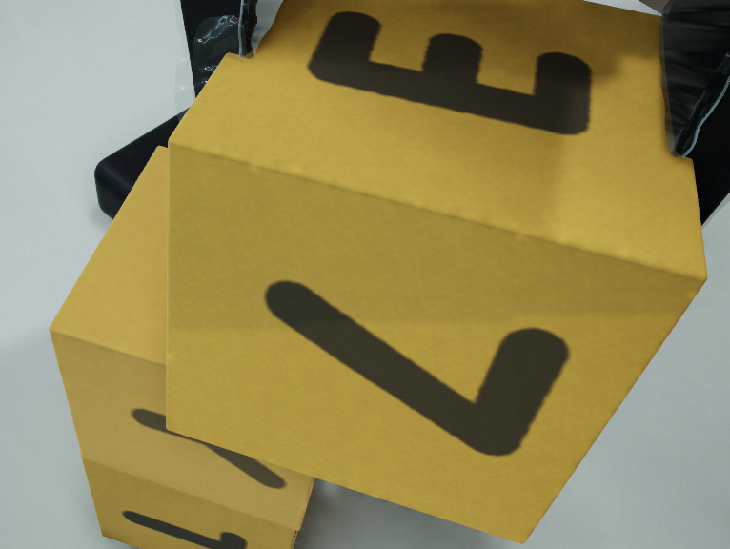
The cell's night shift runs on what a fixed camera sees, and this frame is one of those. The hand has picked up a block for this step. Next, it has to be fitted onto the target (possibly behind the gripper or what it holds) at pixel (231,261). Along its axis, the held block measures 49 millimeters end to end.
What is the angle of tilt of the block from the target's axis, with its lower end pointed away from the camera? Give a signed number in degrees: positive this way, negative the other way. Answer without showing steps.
-6
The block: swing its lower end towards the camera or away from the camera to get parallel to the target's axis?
Away
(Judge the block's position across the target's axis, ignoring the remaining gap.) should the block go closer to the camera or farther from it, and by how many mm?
farther from the camera, 22 mm
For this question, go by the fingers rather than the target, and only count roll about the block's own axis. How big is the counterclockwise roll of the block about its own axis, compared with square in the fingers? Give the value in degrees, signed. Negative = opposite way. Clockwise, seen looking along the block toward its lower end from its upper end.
-1
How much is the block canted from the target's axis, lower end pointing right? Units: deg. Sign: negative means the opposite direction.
-1
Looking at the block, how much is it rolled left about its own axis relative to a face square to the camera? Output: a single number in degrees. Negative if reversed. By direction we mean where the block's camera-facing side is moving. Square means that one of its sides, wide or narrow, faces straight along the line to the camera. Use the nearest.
-1
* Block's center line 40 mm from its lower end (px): (437, 138)
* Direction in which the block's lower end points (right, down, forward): [-0.07, 0.70, 0.71]
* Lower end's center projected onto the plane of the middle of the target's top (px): (363, 386)
